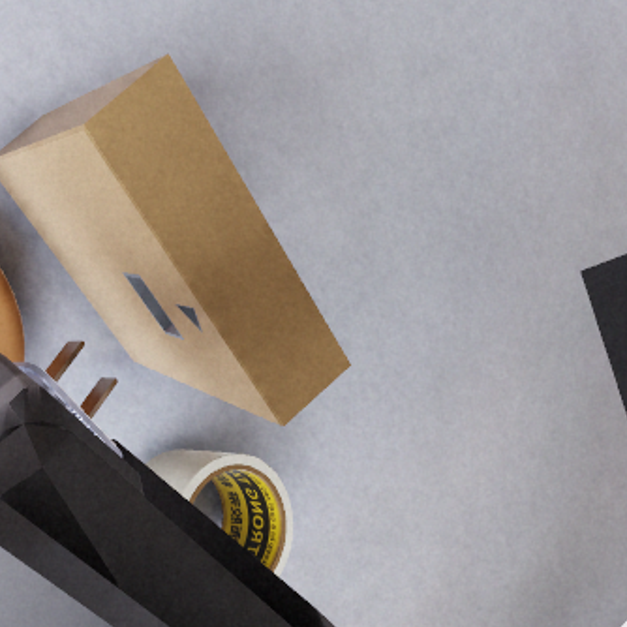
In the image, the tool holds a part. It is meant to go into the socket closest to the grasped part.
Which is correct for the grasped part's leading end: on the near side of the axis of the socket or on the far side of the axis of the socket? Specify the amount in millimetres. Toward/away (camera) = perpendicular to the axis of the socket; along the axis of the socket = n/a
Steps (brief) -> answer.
Leading end at [93, 360], socket at [153, 306]
Gap along the axis ≈ 19.7 mm
Pushed straight in, it lands at [154, 307]
Its miss has a component of 0.4 px to the near side
Scale that way ≈ 1.1 px/mm
Offset = 0.4 / 1.1 = 0.4 mm
Final answer: 0.4 mm to the near side
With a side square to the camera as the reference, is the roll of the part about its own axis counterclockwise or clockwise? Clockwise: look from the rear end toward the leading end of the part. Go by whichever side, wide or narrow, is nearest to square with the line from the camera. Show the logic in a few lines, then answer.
Across its leading end, its midline runs from [75, 339] to [111, 380]
Square to the camera, that would run from [69, 342] to [118, 378]
So it's rolled about 28° clockwise
Final answer: clockwise
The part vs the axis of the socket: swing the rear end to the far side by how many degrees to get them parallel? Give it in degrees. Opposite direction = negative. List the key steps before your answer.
If it were straight, the part would be seen about 81° from end-on
It's seen about 67° from end-on
Its rear end leans 81 - 67 = 14° to the near side, so its leading end points to the far side
Final answer: 14
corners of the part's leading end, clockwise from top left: [67, 340], [82, 339], [119, 381], [104, 380]
